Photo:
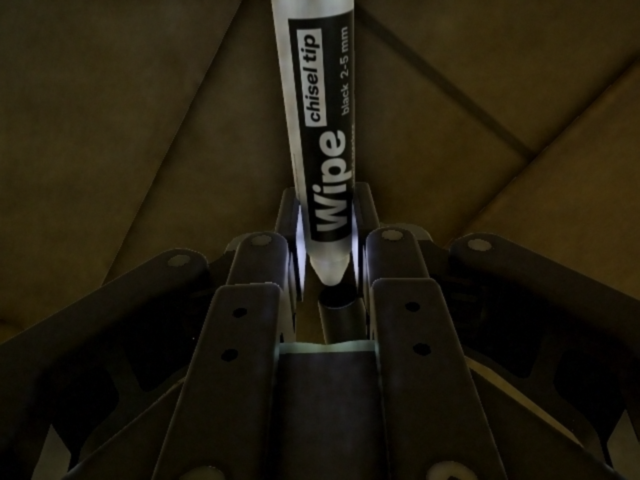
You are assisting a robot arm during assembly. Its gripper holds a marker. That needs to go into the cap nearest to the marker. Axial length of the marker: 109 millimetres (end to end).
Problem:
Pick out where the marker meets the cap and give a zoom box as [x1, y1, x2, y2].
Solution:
[250, 160, 430, 340]
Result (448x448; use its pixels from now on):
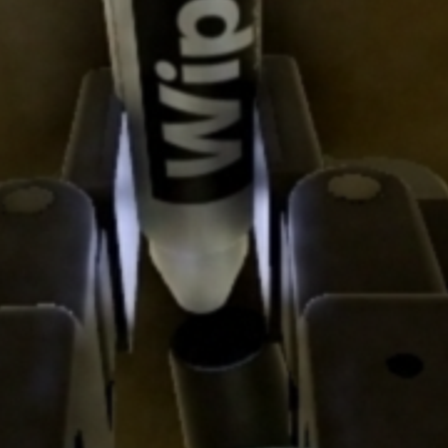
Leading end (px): x=201, y=293
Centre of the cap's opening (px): x=220, y=335
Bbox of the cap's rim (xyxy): [173, 305, 267, 367]
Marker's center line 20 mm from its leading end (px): x=195, y=195
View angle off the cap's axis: 51°
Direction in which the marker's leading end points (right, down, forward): [0.06, 0.75, 0.65]
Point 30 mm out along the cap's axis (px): x=180, y=167
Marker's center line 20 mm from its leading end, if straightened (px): x=174, y=183
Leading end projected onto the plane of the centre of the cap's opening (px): x=207, y=318
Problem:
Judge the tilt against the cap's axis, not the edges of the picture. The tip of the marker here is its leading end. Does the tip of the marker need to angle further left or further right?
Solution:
Further right
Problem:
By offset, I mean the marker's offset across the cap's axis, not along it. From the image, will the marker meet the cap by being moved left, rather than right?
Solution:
No
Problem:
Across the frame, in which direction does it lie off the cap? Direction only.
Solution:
left
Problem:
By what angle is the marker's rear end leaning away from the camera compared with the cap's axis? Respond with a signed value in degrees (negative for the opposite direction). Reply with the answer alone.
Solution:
-11
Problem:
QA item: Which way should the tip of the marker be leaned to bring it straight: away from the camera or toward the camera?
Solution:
The tip should be leaned 11° toward the camera.
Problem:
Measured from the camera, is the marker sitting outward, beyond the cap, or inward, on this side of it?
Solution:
Outward
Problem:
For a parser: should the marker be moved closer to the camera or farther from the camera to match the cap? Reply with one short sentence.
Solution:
It should be moved closer to the camera.
